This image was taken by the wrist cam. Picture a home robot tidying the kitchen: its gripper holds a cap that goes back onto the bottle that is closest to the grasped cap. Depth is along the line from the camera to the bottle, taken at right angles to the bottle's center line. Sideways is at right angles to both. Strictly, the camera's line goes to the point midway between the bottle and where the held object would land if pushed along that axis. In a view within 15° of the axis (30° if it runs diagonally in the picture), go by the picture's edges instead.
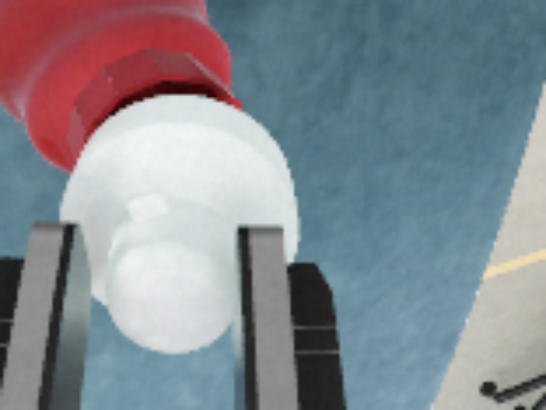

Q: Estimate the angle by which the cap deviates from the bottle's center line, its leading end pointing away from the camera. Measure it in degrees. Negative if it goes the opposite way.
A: 16.5
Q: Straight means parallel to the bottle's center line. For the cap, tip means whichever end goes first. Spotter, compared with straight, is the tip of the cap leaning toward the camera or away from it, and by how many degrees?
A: Away from the camera, 16.5°
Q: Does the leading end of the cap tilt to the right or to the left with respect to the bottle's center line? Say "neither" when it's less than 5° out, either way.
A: Right
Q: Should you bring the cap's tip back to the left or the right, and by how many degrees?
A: The left, 15.9°
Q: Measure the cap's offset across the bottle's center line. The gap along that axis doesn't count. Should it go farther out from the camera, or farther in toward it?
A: Farther in toward the camera, 2.0 mm.
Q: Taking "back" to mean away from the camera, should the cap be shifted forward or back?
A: forward
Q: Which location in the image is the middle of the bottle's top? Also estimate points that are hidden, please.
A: [166, 156]
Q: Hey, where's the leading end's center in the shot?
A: [182, 198]
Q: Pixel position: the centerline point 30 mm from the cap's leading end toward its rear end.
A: [172, 287]
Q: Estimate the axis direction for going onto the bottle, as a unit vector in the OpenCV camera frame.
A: [-0.35, -0.48, 0.81]
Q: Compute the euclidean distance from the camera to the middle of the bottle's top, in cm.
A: 14.4 cm
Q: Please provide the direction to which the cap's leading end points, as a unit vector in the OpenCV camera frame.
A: [0.02, -0.38, 0.92]
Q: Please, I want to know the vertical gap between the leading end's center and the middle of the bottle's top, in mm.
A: 11.6 mm
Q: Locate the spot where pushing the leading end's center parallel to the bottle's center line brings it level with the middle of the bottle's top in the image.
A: [164, 167]
